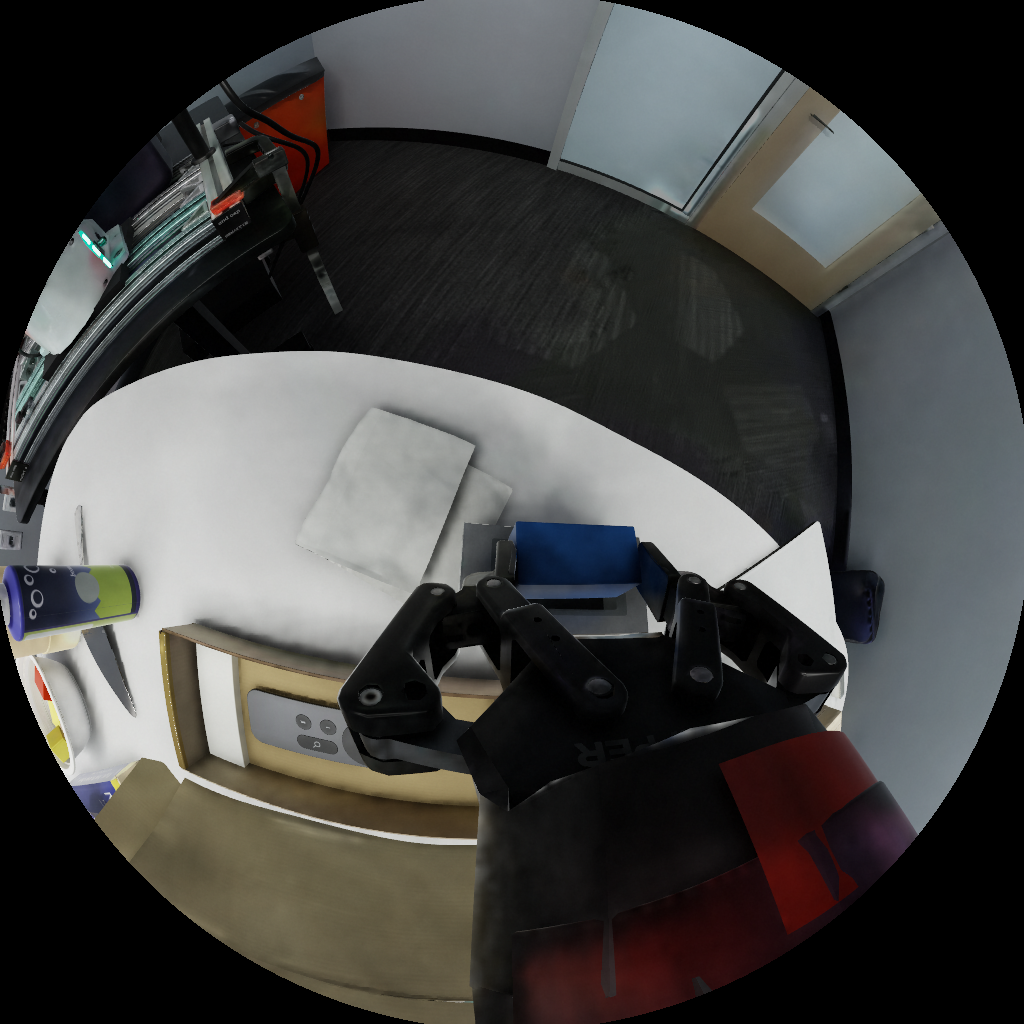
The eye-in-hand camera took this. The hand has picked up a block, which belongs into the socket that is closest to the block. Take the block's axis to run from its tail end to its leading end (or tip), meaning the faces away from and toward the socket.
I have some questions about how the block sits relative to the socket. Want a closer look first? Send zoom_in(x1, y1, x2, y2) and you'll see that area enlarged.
zoom_in(420, 460, 650, 690)
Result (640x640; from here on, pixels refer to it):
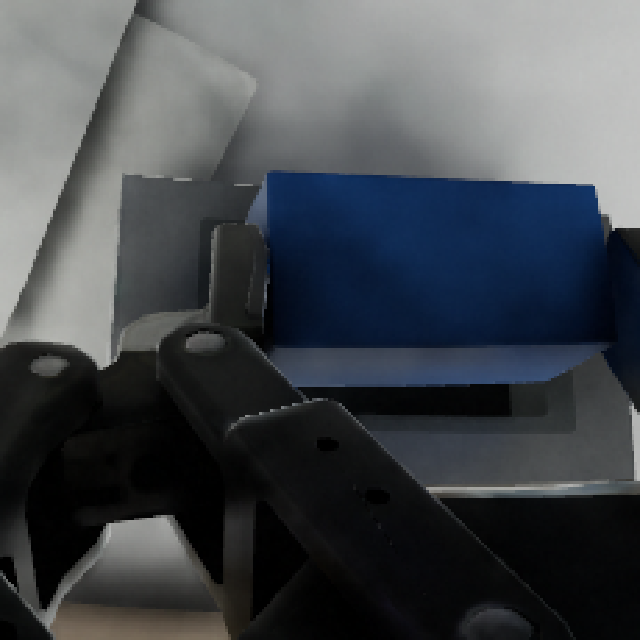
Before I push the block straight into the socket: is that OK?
No. Turn the block 3° clockwise, as seen from its tail end. Shift the block 1.7 mm right and 1.6 mm down in the image. Then slide it straight in.
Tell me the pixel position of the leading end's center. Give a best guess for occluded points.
[396, 311]
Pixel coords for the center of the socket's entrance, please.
[393, 329]
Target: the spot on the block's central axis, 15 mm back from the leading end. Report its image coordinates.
[423, 286]
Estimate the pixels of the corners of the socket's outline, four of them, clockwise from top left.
[232, 235], [536, 258], [548, 416], [227, 407]
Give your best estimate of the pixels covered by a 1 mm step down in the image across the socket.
5.0
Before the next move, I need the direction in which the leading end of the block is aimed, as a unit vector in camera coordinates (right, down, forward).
[-0.18, 0.43, 0.88]
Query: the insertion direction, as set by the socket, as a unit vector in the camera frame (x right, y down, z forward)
[-0.18, 0.43, 0.89]
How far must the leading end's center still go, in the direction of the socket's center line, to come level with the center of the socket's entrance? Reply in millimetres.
7.1 mm
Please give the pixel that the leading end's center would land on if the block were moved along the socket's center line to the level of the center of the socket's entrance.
[385, 321]
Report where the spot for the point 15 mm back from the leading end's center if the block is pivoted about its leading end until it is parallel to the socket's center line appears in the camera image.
[423, 286]
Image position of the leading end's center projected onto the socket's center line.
[405, 319]
